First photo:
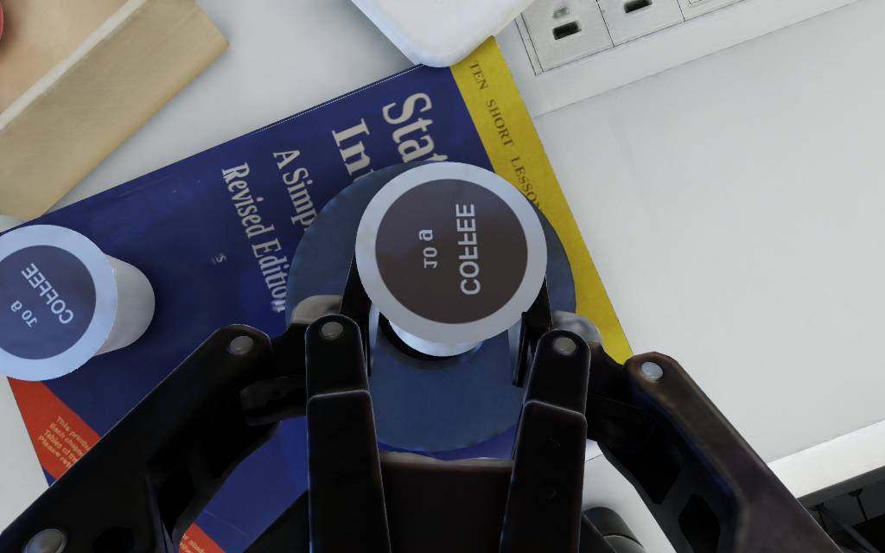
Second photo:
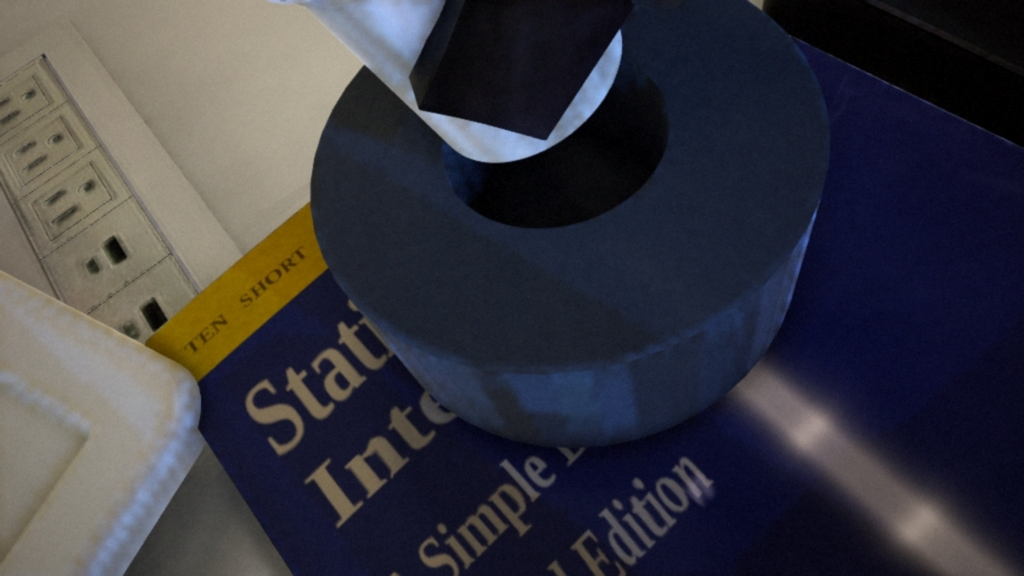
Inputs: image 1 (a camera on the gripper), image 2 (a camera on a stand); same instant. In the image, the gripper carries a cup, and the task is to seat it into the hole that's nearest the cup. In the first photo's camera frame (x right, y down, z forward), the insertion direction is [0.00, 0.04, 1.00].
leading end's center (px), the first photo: (442, 299)
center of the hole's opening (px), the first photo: (430, 304)
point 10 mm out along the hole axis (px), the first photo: (430, 304)
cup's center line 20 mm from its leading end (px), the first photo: (445, 281)
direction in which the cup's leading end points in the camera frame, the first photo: [-0.05, 0.31, 0.95]
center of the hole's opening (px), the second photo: (552, 132)
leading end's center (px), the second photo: (526, 77)
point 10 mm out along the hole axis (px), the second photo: (544, 95)
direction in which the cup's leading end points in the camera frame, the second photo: [0.45, 0.40, 0.80]
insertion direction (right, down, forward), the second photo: [0.20, 0.48, 0.85]
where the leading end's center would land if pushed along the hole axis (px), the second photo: (537, 122)
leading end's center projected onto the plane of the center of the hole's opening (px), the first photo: (441, 299)
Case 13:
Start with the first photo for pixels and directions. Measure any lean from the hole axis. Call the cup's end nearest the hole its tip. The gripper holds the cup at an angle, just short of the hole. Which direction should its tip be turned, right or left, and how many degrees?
Right, 3 degrees
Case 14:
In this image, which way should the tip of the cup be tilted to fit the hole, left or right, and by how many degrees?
Right, 3 degrees
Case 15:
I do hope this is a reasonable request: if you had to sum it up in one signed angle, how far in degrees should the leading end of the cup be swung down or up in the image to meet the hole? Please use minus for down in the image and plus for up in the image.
+16°
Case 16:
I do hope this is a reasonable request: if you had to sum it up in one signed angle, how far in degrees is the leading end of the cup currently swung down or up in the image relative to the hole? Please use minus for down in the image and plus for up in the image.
-16°
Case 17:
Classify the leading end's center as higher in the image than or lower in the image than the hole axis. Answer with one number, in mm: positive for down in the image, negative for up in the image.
-1.7
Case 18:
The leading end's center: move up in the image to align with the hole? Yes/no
no
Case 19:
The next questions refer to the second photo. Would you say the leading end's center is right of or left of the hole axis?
left
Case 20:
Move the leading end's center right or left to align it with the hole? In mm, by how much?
2.4 mm right
